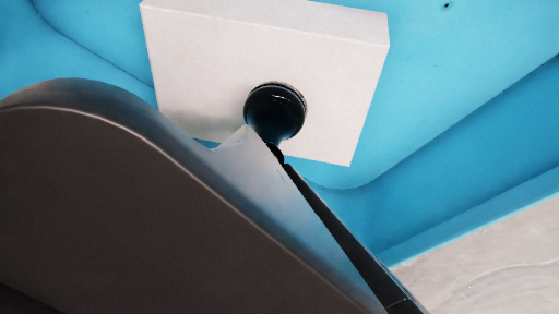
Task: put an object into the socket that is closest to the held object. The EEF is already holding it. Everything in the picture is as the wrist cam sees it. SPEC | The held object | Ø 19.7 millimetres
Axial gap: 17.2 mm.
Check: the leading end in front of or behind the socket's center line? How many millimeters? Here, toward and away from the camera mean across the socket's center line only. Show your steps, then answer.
Leading end at (276, 106), socket at (276, 107)
Gap along the axis ≈ 17.2 mm
Pushed straight in, it lands at (284, 77)
Its miss has a component of 30.8 px toward the viewer
Scale that way ≈ 2.22 px/mm
Offset = 30.8 / 2.22 = 13.9 mm
So: 13.9 mm in front
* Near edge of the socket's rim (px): (284, 82)
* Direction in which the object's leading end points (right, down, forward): [0.16, -0.67, 0.72]
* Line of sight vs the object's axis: 36°
